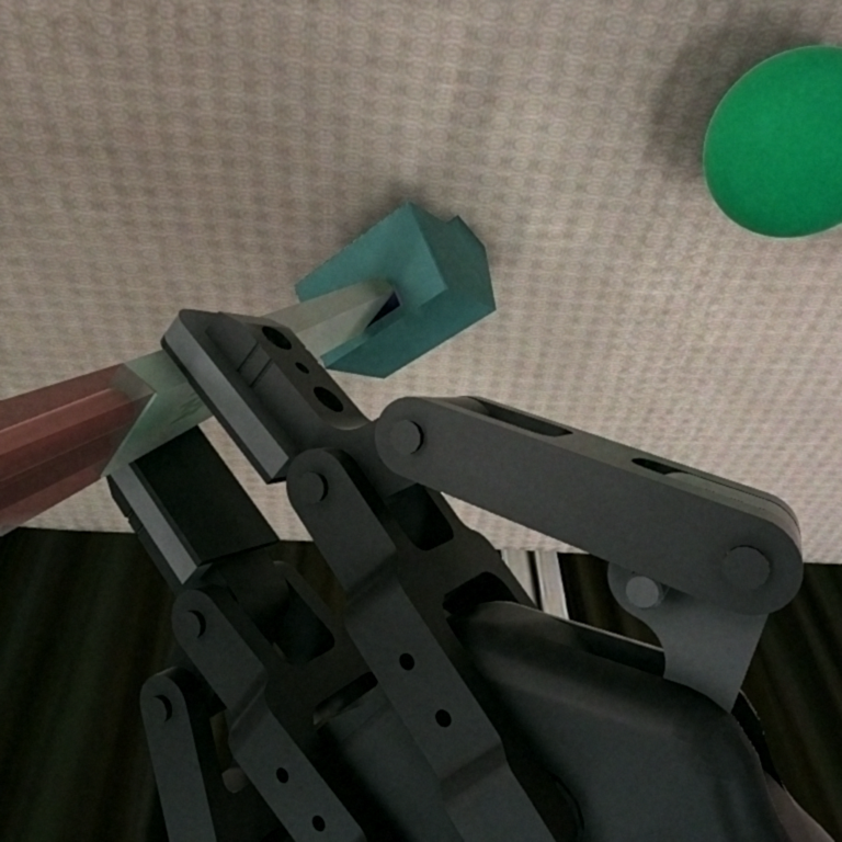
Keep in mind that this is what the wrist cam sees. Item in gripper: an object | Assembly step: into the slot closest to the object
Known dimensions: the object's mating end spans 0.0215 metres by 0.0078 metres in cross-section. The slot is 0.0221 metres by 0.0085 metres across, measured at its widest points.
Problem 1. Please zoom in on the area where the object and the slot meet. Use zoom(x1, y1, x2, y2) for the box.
zoom(190, 150, 470, 430)
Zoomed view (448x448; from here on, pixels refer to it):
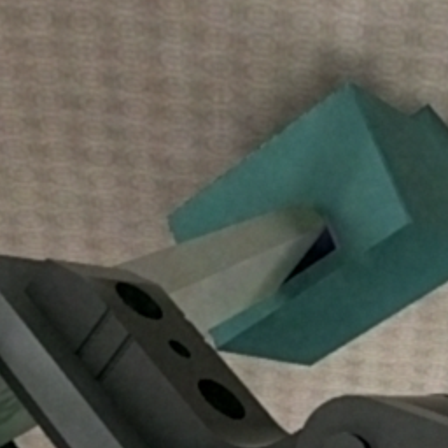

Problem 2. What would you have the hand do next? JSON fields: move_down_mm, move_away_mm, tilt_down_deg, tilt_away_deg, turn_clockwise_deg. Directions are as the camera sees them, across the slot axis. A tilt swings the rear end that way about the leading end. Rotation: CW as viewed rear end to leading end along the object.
{"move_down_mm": 1.8, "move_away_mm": -0.4, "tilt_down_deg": -12, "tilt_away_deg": 22, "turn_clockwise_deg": 19}

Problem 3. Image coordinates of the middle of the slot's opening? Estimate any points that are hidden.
[294, 257]

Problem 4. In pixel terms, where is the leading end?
[288, 247]

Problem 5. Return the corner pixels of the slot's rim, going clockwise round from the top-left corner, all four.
[253, 265], [323, 217], [336, 248], [265, 296]

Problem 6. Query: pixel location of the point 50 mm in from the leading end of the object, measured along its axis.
[216, 281]

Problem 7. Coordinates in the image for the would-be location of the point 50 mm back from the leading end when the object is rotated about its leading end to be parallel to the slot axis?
[148, 201]

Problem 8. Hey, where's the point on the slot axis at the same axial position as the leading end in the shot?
[288, 255]

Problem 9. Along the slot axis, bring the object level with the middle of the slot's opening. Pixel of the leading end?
[295, 249]
